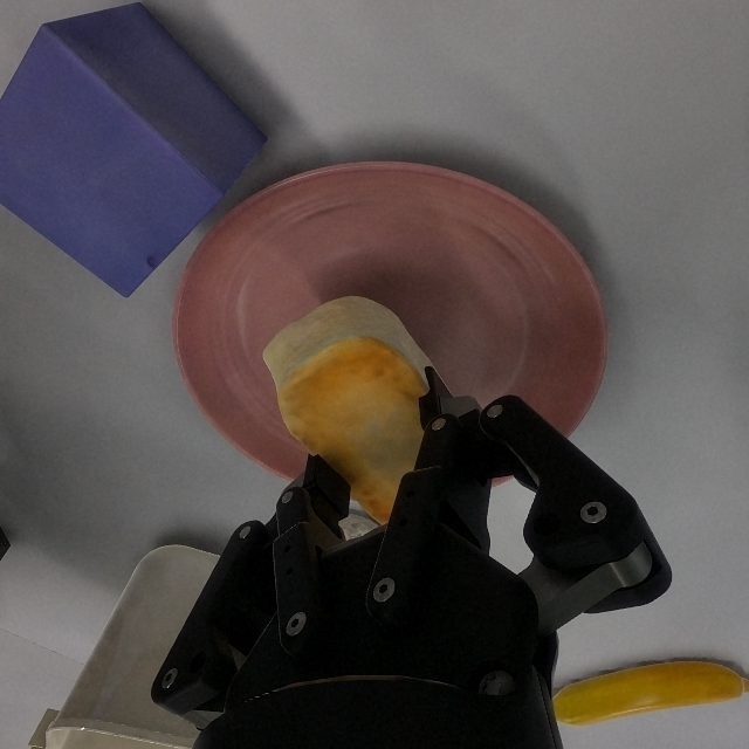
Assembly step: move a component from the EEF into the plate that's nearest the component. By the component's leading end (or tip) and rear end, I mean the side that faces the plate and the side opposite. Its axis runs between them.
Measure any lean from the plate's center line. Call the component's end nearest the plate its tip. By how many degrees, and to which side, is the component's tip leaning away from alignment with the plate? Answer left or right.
8 degrees, left

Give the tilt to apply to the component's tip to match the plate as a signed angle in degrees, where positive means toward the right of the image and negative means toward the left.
+8°

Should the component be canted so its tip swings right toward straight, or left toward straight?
Right

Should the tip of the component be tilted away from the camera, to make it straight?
No

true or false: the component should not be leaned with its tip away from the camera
true

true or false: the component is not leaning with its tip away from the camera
false
